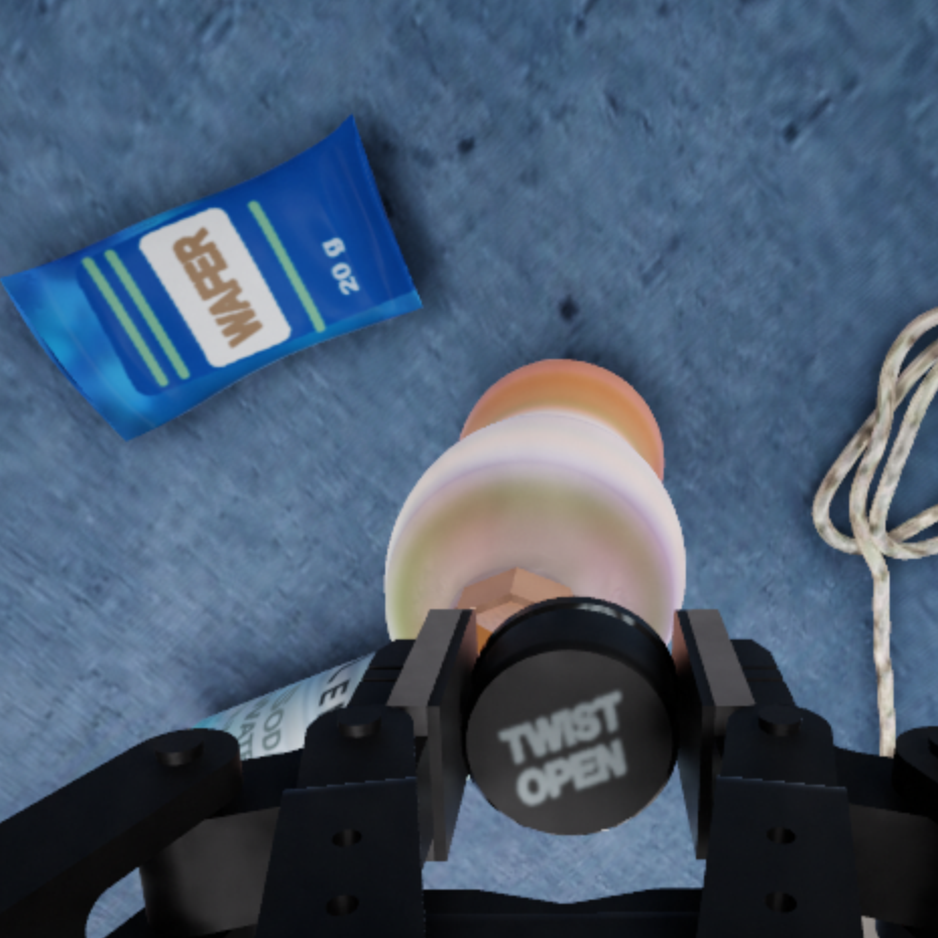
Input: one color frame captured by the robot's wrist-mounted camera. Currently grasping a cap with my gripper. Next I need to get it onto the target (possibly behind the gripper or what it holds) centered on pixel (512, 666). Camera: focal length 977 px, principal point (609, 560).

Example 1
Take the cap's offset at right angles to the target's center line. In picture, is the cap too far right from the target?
Yes

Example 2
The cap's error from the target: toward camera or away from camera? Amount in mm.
Toward camera, 4.1 mm.

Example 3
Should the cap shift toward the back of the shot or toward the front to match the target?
Toward the back
